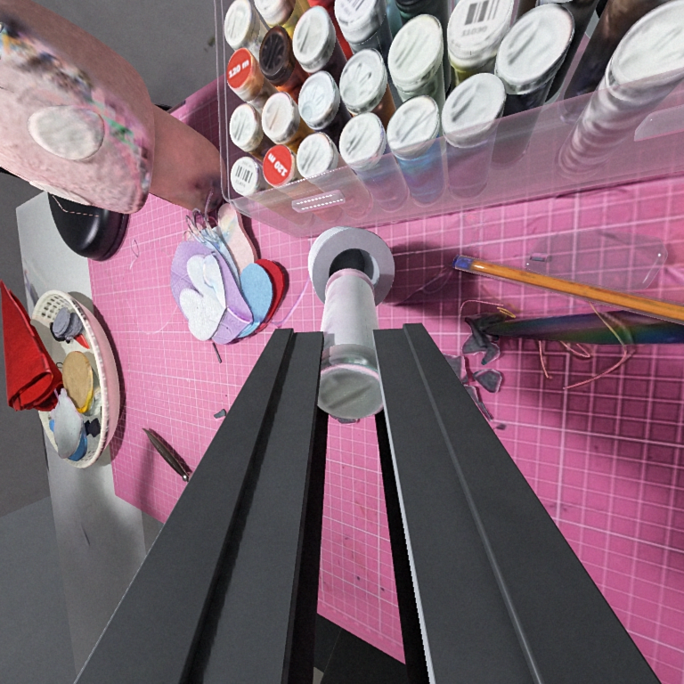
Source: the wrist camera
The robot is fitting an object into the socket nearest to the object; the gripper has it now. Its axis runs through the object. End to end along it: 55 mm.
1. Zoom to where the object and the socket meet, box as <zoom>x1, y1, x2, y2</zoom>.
<zoom>260, 200, 510, 450</zoom>
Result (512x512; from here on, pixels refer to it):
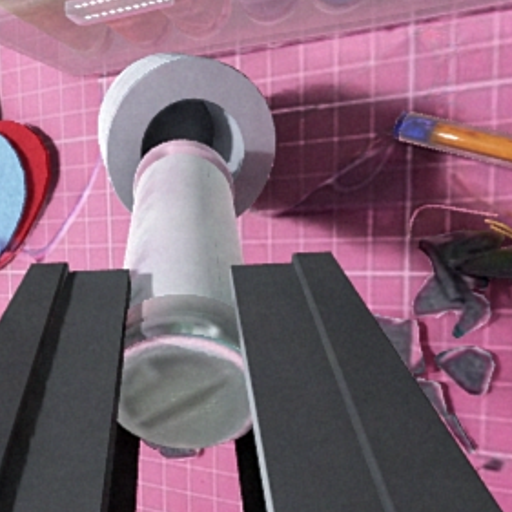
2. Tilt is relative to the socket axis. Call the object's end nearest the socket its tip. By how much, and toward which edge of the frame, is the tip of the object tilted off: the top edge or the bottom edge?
8.0° toward the top edge
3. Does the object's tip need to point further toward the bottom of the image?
Yes
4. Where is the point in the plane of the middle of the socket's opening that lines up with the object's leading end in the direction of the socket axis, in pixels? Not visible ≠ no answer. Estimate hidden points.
[179, 180]
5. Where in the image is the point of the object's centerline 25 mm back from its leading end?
[182, 249]
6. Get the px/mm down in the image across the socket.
5.0
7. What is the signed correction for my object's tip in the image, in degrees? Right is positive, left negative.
-11.7°
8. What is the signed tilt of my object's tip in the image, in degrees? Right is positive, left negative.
11.7°
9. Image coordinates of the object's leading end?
[183, 186]
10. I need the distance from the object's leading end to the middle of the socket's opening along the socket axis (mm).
4.5 mm
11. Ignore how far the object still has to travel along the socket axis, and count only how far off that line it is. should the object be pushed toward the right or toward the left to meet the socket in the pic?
toward the right
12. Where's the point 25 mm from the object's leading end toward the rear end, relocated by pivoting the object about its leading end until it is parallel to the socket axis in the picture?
[215, 228]
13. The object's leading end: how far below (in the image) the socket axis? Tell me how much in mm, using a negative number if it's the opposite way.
5.4
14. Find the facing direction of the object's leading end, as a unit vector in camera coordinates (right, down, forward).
[0.03, -0.57, 0.82]
